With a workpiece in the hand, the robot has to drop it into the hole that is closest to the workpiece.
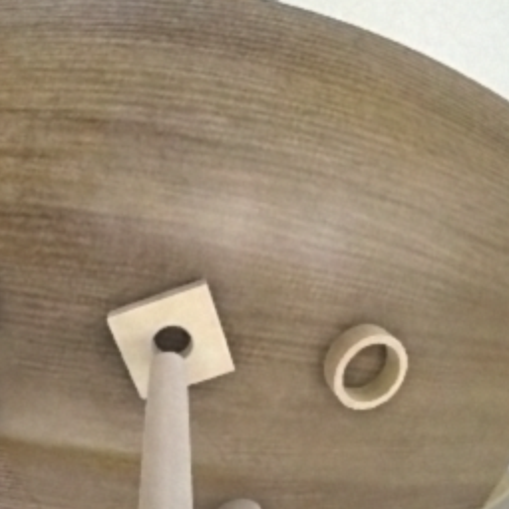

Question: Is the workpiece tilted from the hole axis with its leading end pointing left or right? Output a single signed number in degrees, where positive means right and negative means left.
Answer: 1
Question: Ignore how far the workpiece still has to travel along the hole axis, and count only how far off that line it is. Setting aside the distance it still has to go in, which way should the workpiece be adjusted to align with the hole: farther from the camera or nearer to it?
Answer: Nearer
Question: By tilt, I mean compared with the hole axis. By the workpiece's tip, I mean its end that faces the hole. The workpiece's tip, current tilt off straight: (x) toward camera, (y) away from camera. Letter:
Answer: x
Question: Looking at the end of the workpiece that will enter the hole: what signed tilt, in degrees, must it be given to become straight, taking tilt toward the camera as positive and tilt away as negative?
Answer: -9°
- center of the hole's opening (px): (172, 344)
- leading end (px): (168, 366)
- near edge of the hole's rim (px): (172, 325)
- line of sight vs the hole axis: 24°
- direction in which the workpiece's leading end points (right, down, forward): [-0.05, -0.51, 0.86]
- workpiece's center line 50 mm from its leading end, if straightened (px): (169, 444)
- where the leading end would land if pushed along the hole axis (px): (167, 348)
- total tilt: 9°
